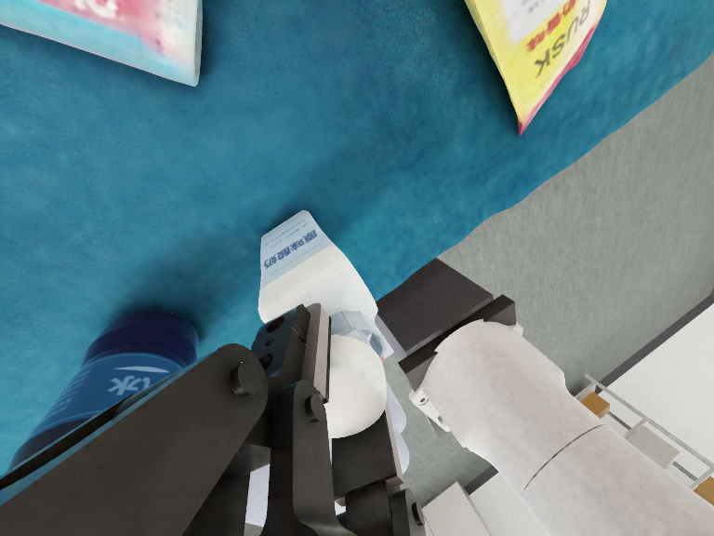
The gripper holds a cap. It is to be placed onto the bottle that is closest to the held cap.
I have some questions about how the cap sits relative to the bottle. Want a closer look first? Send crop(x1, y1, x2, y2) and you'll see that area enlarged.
crop(240, 260, 470, 490)
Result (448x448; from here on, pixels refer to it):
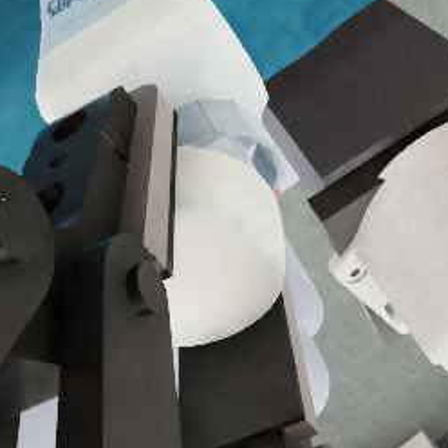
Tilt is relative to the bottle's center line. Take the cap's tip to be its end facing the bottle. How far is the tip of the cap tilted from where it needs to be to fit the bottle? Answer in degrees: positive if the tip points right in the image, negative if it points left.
+18°
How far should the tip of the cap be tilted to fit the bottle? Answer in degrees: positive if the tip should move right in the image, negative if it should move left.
-18°
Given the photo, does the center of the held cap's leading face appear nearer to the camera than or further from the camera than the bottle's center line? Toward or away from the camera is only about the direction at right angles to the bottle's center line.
nearer
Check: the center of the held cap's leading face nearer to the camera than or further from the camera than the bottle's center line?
nearer
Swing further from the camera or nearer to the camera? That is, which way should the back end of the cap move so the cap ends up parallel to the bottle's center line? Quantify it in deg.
further, 7 degrees
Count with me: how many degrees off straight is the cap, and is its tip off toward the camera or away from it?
7 degrees, away from the camera.
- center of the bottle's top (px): (213, 191)
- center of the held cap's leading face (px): (181, 216)
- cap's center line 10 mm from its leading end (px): (179, 260)
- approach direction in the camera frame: [-0.36, -0.43, 0.83]
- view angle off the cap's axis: 47 degrees
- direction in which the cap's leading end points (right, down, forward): [-0.04, -0.43, 0.90]
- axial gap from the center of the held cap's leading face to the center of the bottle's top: 6.0 mm
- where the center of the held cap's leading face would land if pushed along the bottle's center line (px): (172, 193)
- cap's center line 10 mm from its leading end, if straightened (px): (197, 259)
